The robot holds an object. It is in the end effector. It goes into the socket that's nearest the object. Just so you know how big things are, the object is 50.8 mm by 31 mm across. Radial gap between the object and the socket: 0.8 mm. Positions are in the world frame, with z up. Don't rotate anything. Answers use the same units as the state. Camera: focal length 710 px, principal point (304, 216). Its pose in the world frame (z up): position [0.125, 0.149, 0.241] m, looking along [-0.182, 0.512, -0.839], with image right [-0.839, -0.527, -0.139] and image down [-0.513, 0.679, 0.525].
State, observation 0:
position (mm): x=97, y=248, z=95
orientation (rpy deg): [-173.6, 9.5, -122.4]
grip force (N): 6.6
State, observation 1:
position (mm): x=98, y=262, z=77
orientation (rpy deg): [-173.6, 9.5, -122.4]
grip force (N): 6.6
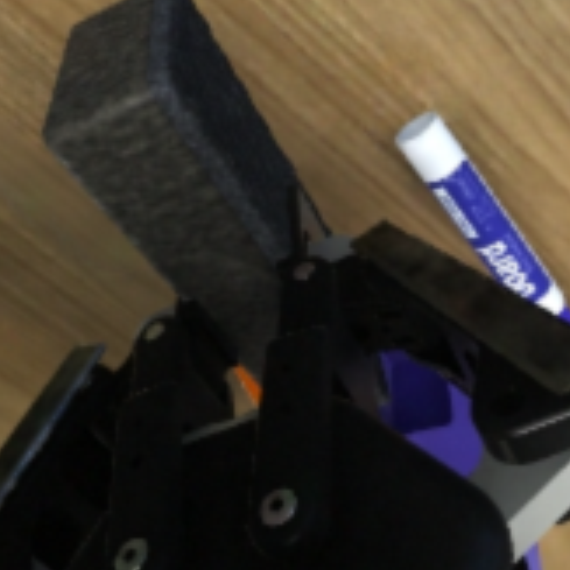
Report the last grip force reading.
6.6 N
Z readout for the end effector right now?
77 mm
